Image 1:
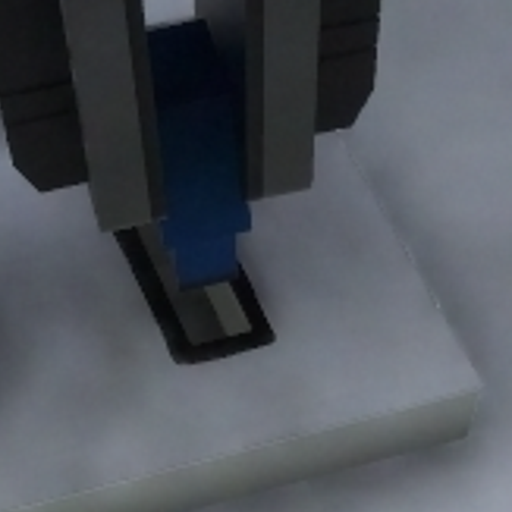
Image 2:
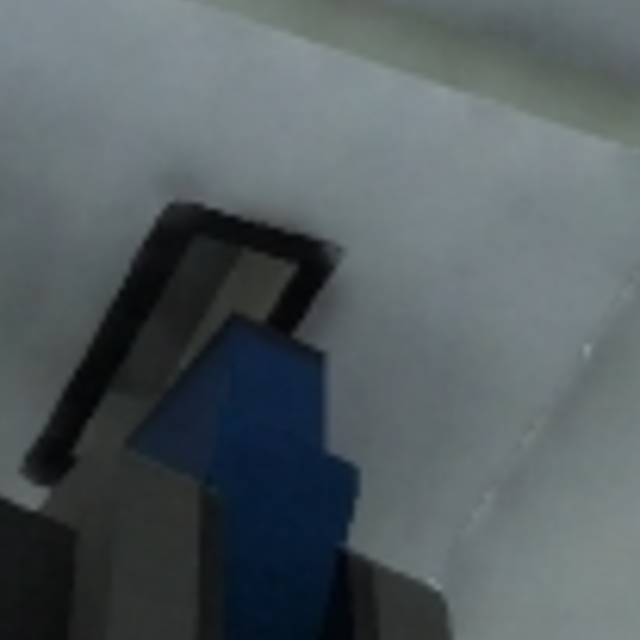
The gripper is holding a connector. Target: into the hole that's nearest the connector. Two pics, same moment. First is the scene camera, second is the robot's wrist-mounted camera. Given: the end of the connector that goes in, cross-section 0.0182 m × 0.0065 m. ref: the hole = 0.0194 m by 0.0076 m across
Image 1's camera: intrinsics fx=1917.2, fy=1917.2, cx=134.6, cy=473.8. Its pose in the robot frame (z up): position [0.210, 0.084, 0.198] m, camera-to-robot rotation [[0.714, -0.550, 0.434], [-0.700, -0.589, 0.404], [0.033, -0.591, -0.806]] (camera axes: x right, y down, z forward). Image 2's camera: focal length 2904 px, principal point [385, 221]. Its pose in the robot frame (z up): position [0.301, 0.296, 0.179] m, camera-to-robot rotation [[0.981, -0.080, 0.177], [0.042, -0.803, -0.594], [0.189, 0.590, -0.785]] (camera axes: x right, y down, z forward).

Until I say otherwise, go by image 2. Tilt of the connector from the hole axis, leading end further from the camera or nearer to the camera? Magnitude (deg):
0 degrees

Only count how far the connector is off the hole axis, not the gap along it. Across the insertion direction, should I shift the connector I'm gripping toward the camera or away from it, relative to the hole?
I should shift it away from the camera.

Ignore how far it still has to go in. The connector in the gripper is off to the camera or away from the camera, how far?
To the camera, 1.5 mm.

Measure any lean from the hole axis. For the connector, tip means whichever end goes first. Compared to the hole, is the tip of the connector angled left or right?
Right.

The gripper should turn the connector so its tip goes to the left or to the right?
So the tip goes to the left.

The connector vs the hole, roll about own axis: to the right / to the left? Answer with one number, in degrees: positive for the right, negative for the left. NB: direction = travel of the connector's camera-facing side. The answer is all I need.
6

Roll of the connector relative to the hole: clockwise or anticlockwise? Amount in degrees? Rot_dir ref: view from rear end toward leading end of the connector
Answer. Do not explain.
6 degrees clockwise
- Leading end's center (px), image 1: [187, 218]
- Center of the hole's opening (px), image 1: [192, 274]
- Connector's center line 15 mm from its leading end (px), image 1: [181, 132]
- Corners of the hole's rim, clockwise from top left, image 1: [132, 221], [194, 207], [255, 329], [190, 345]
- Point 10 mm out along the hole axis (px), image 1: [198, 212]
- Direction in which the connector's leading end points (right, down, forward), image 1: [0.07, 0.47, 0.88]
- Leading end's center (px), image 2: [200, 426]
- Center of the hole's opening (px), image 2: [183, 365]
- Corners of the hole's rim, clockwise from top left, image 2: [194, 233], [304, 266], [172, 488], [65, 460]
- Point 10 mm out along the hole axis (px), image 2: [205, 468]
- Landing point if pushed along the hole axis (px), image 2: [183, 346]
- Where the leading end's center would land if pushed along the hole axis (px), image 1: [183, 267]
